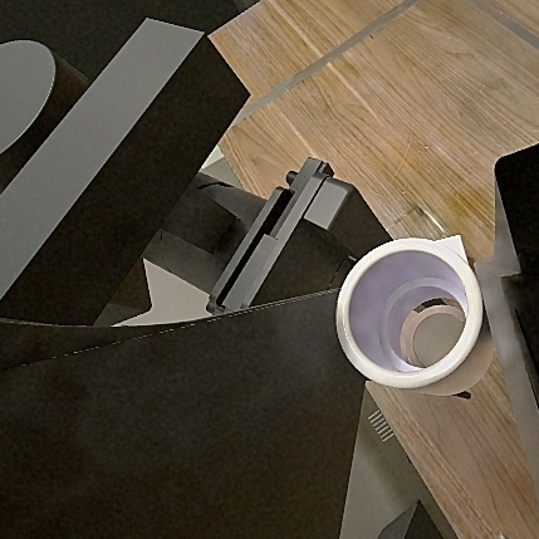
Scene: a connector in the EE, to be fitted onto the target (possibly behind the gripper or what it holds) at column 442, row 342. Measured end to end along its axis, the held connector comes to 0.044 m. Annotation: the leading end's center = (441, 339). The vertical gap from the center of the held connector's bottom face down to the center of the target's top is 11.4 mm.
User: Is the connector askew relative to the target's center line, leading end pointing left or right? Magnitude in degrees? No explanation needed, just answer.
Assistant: right, 7°
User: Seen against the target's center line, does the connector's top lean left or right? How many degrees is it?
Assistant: left, 7°
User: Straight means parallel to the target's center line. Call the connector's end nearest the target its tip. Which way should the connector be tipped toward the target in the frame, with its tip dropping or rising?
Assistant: rising
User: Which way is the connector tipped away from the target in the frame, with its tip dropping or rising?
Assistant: dropping
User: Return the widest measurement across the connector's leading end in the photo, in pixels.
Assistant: 106 px
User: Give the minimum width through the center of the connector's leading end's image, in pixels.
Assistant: 103 px
